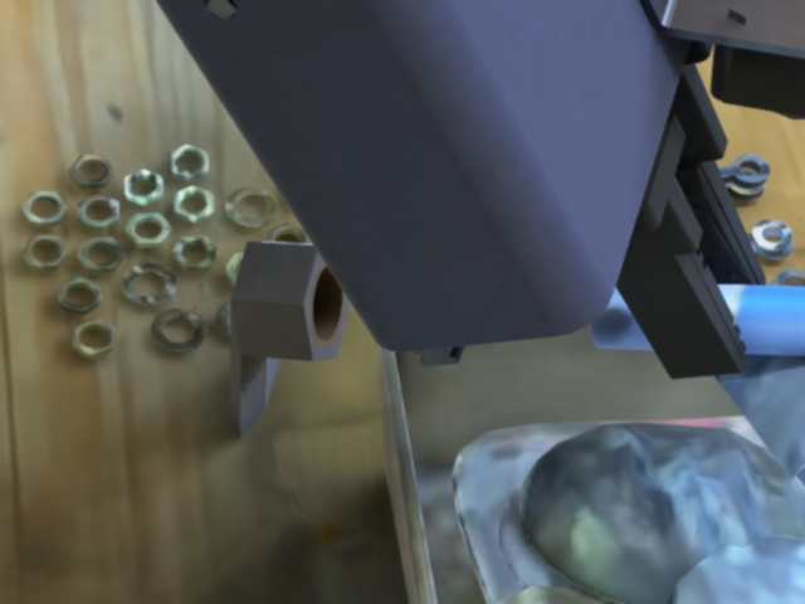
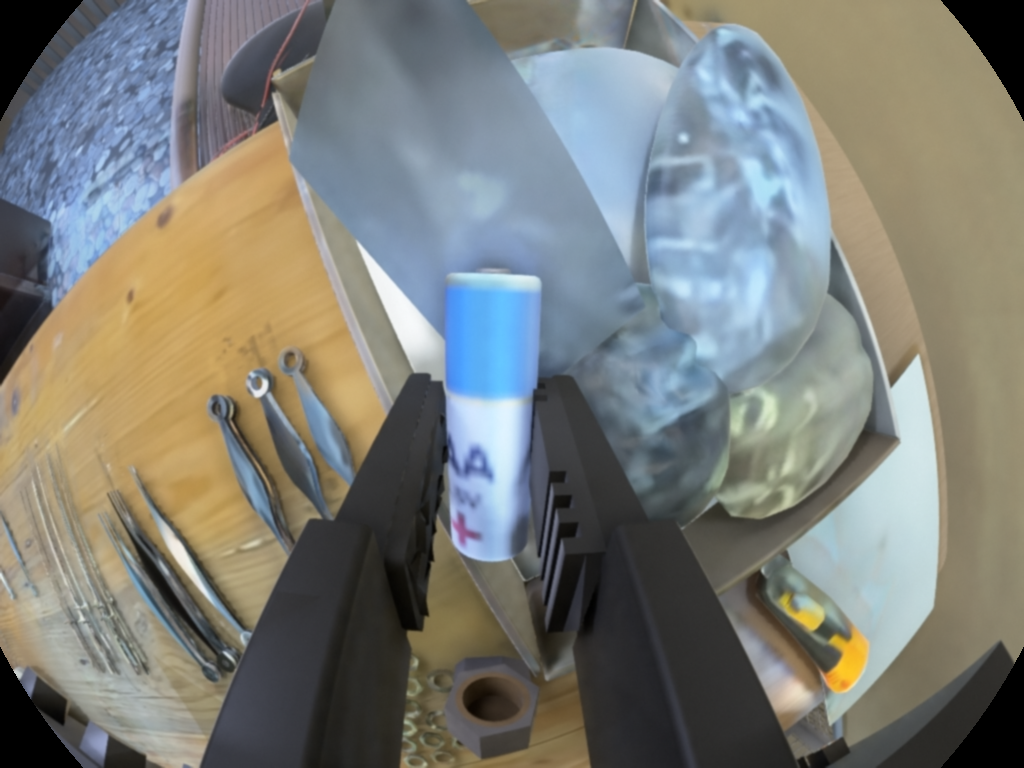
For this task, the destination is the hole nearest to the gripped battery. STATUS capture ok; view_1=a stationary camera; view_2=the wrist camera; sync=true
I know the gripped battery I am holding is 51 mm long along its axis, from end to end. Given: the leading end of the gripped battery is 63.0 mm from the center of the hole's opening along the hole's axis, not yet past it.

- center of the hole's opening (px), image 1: (327, 302)
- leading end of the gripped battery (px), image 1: (599, 314)
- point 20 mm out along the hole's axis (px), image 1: (411, 309)
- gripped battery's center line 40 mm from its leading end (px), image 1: (783, 321)
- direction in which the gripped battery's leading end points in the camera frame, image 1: [-0.93, -0.03, 0.38]
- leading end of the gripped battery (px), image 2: (489, 541)
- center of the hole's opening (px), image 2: (492, 698)
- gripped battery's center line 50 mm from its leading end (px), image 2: (494, 275)
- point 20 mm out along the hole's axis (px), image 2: (492, 661)
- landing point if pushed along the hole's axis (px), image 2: (491, 704)
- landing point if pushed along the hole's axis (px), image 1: (326, 294)
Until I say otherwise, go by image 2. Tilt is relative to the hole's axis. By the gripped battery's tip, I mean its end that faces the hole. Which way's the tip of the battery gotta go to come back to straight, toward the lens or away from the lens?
Toward
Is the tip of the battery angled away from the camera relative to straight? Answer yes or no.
yes
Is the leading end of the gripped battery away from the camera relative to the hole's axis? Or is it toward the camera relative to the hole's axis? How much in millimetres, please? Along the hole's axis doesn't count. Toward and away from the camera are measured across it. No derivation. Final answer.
toward, 2 mm
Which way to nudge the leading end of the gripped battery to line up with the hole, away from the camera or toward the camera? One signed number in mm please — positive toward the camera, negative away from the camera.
-2
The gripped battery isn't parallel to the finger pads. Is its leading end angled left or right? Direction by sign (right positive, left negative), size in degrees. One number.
0
